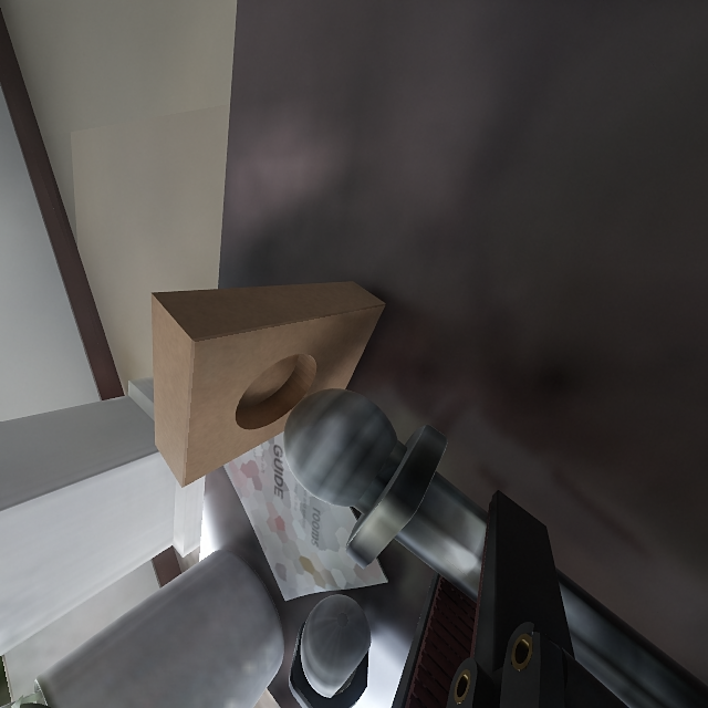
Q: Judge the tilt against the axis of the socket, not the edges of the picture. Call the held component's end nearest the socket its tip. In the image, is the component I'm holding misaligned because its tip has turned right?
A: No
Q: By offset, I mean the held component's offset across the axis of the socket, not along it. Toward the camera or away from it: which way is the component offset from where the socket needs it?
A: Away
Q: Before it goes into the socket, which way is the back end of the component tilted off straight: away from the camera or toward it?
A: The back end is tilted 7° away from the camera.
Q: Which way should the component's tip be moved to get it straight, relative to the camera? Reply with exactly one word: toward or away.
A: away
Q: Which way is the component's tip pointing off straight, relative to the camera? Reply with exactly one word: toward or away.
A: toward
